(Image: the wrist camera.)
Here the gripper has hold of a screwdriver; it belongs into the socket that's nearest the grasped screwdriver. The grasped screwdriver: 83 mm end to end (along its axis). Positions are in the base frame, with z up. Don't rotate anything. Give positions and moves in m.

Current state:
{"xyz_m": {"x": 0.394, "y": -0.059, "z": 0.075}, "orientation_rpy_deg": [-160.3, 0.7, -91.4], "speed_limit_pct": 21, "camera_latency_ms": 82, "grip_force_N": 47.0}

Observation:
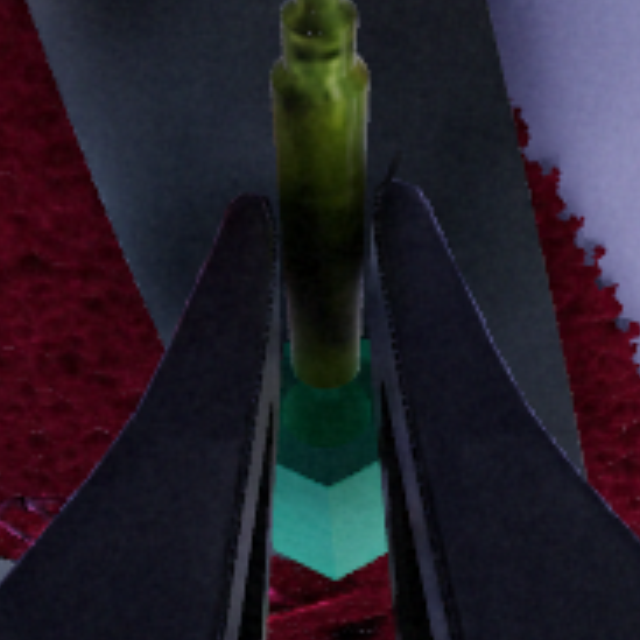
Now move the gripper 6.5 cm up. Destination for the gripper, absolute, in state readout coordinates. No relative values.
{"x": 0.394, "y": -0.059, "z": 0.140}
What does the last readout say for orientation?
[-160.3, 0.7, -91.4]
